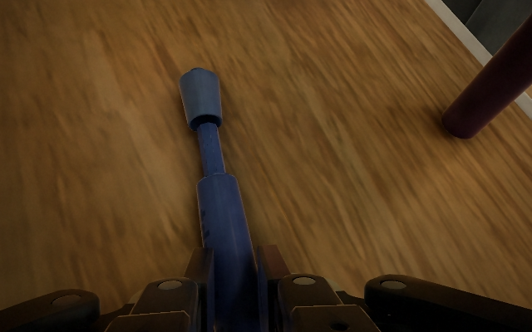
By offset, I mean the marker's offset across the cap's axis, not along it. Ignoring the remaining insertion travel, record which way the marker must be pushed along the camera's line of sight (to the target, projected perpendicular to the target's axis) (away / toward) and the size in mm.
Toward, 1.6 mm
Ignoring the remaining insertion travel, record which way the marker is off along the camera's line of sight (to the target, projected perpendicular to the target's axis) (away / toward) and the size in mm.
Away, 1.6 mm
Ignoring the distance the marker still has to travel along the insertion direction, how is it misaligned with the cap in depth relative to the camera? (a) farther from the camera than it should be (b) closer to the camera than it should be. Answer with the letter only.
a
